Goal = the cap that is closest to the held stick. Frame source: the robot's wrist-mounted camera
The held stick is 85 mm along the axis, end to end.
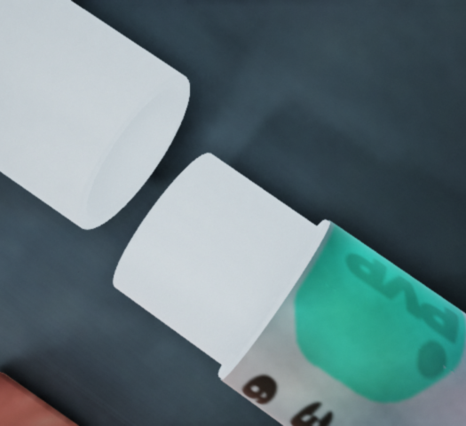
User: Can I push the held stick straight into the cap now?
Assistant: Not yet. Shift the held stick 4.9 mm up in the image and 1.9 mm away from the camera. Then slide it straight in.
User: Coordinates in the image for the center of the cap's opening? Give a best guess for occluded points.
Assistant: (138, 155)
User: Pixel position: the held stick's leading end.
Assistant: (164, 219)
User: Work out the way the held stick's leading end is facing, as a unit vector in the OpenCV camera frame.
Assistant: [-0.82, -0.57, 0.08]
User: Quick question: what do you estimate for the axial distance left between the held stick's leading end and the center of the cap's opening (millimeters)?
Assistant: 7.9 mm
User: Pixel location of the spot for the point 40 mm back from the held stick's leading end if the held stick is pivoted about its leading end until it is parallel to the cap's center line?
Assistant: (437, 407)
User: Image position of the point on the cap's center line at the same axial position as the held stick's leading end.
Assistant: (188, 189)
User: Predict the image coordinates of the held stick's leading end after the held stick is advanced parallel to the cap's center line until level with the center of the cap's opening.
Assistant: (112, 184)
